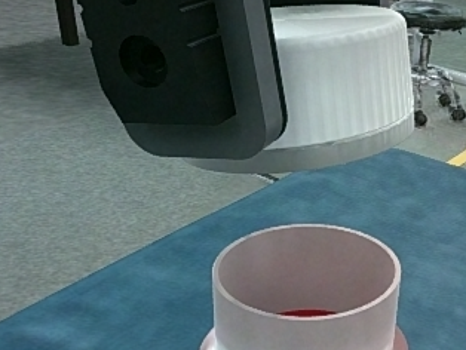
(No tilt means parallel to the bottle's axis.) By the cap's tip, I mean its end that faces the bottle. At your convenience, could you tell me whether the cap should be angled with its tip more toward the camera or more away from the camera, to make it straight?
Away
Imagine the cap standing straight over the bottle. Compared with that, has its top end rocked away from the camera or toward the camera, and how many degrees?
Away from the camera, 5 degrees.
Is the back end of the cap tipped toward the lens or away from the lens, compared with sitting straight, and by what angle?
Away from the lens, 5°
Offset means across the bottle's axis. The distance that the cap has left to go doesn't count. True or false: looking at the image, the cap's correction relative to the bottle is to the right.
True
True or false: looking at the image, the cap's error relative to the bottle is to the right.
False
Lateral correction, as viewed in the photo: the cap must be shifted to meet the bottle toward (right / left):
Right
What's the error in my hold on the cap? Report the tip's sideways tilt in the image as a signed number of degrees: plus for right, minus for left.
9°
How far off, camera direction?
6.2 mm too far from the camera.
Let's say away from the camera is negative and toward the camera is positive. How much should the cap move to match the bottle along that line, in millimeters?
+6.2 mm
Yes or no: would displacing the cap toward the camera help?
Yes
